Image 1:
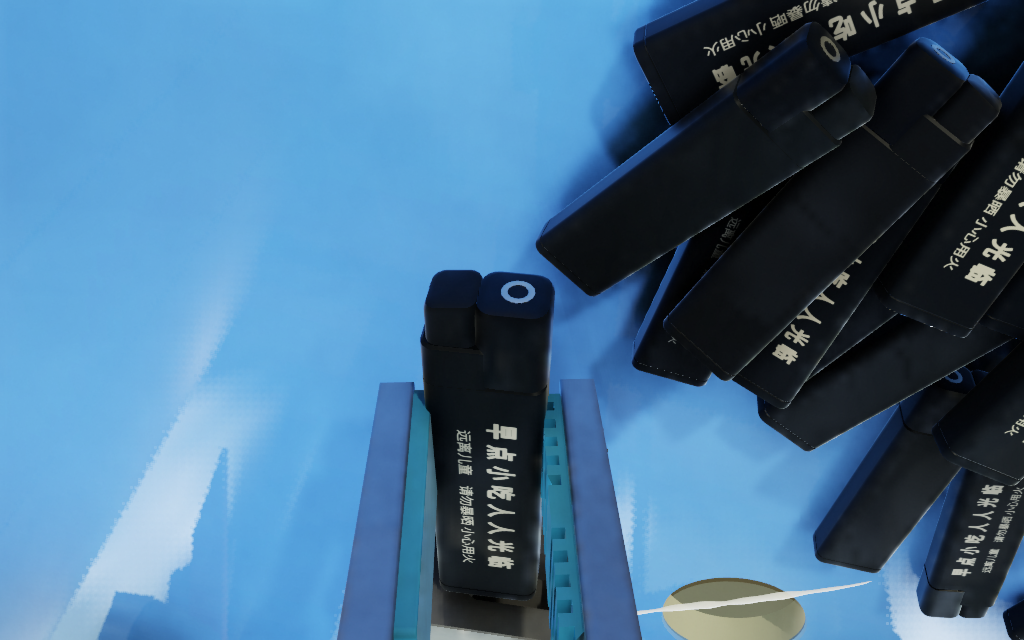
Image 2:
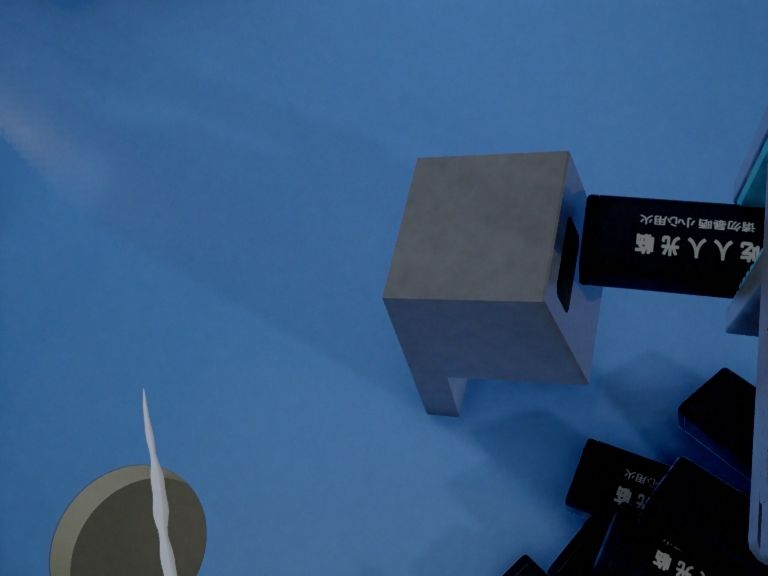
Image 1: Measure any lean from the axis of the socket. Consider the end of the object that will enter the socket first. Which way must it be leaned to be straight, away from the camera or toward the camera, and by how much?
Away from the camera, 12°
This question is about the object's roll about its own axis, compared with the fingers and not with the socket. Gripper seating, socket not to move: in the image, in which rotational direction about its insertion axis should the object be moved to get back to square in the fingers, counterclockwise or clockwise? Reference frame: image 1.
Counterclockwise
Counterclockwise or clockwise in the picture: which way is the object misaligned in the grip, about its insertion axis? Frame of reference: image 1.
clockwise
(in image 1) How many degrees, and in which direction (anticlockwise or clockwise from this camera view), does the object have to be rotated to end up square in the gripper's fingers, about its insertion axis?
9°, anticlockwise
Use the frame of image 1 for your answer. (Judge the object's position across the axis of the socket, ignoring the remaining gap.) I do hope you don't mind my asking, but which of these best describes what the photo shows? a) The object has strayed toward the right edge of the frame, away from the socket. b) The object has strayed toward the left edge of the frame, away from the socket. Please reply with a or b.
b
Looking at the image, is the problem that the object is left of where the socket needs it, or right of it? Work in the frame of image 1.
It's left of it.
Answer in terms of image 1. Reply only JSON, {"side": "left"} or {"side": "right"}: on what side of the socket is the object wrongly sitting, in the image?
{"side": "left"}
